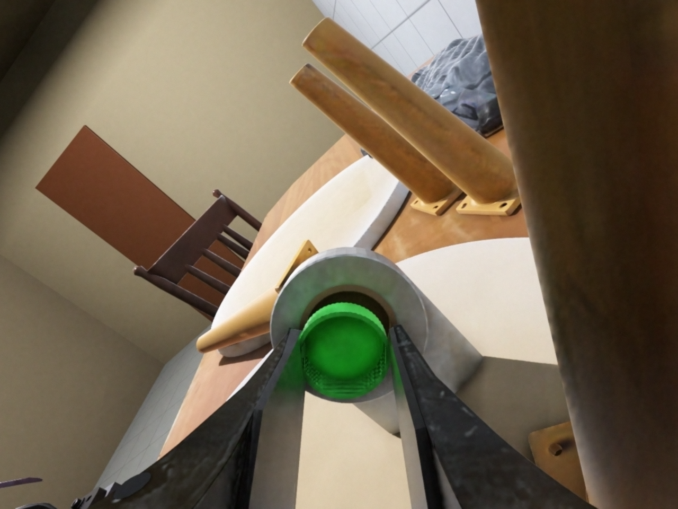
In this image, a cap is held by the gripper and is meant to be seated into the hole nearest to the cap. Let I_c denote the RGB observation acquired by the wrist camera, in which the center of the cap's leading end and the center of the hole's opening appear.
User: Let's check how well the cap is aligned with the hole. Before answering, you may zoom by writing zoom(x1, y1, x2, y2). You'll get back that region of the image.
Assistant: zoom(260, 270, 430, 440)
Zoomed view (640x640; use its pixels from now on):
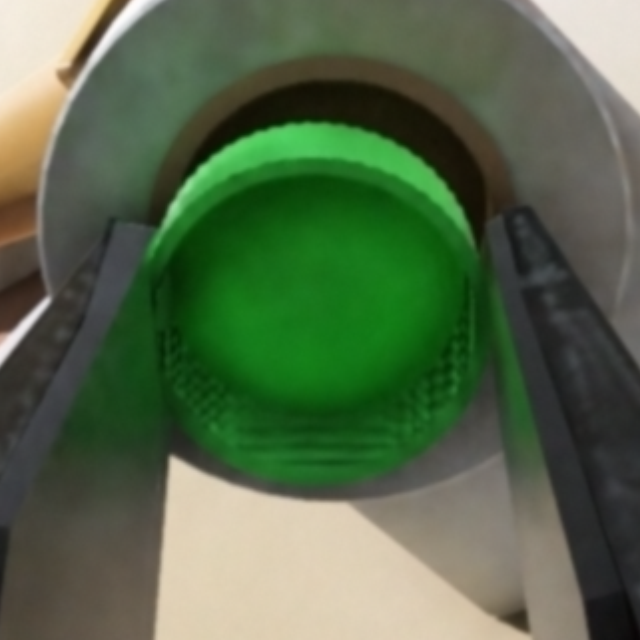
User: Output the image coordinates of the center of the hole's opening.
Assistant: [332, 234]
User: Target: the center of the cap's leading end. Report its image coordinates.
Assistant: [315, 270]
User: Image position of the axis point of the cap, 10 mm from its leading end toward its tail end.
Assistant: [314, 316]
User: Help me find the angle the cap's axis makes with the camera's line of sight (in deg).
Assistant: 25
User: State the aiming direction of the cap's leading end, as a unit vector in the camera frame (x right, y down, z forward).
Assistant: [0.02, -0.20, 0.98]
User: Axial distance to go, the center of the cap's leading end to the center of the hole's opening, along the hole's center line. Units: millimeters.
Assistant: 3 mm
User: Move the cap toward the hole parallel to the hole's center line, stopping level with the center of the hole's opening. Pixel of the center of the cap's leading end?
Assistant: [315, 256]
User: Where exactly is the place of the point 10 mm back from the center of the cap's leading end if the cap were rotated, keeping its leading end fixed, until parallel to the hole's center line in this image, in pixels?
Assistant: [314, 314]
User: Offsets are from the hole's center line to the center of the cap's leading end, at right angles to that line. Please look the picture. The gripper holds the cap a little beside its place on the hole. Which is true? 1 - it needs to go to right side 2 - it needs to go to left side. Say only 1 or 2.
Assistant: 1
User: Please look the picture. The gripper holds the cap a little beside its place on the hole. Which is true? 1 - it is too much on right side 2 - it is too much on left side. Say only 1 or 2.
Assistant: 2
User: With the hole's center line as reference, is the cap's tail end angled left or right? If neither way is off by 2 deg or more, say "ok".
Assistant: ok
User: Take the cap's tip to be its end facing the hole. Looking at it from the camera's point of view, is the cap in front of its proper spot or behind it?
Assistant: behind
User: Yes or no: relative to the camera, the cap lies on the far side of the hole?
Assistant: Yes
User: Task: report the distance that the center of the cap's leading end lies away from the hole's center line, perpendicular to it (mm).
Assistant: 3
